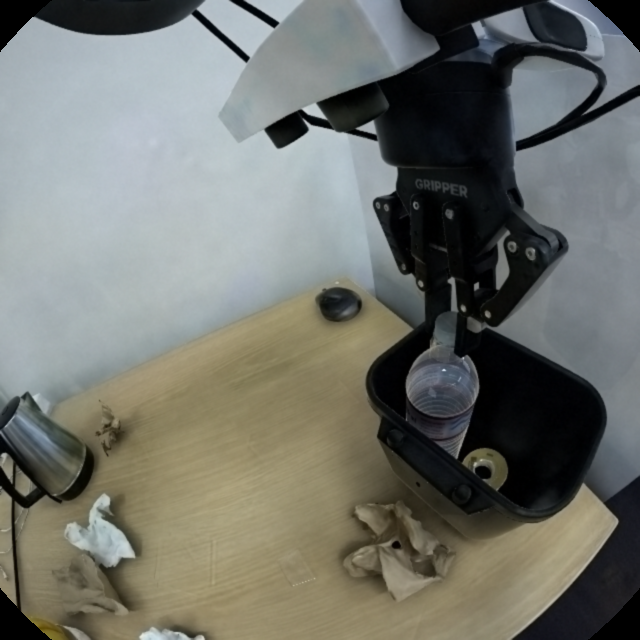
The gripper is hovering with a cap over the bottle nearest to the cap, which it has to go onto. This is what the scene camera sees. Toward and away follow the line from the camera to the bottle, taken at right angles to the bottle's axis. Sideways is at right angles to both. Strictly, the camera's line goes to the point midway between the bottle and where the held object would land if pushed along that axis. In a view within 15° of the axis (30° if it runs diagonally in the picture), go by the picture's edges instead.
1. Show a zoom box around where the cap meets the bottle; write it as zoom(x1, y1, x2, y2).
zoom(410, 280, 510, 380)
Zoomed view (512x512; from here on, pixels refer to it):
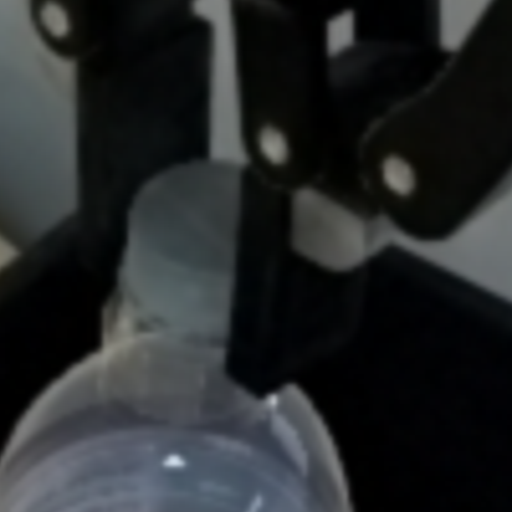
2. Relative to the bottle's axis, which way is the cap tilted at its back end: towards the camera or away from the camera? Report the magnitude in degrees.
0.4 deg away
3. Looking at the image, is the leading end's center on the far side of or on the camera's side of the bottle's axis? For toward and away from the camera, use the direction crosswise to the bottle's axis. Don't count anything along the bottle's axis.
far side
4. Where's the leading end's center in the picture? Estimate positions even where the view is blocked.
[217, 280]
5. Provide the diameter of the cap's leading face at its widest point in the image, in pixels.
196
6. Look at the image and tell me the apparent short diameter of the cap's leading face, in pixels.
131
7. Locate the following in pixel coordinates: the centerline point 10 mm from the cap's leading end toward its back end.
[222, 225]
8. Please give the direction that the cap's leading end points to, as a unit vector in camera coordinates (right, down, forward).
[0.21, 0.79, 0.57]
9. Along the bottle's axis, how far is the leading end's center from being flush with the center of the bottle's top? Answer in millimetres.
2.9 mm
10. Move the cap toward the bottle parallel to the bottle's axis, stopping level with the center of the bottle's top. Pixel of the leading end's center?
[216, 295]
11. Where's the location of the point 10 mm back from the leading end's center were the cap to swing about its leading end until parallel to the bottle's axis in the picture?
[222, 226]
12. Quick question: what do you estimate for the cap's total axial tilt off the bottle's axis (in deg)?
0.4
